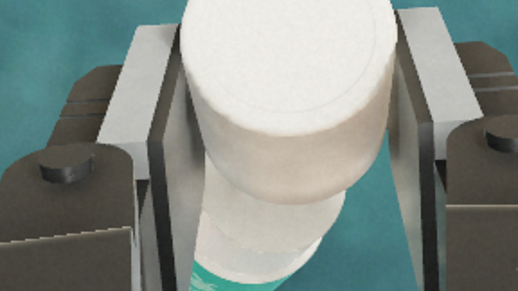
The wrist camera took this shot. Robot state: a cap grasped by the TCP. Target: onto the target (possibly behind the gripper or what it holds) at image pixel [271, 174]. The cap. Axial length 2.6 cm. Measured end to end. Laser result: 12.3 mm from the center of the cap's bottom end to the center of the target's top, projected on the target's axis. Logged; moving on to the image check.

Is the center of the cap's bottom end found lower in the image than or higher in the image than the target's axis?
higher
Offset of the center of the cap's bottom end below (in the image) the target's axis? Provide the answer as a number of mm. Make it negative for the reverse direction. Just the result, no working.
-4.8
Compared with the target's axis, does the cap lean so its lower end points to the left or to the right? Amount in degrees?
right, 15°
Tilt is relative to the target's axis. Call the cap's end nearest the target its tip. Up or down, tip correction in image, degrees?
Up 2°
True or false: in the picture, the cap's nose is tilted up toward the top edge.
False
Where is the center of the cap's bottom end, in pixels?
[292, 113]
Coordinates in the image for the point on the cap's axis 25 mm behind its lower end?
[288, 34]
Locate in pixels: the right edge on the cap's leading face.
[387, 112]
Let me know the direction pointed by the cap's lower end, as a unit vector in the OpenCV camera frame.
[0.01, 0.51, 0.86]
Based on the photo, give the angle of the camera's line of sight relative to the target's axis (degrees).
21°
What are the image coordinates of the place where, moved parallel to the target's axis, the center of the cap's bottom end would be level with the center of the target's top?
[272, 141]
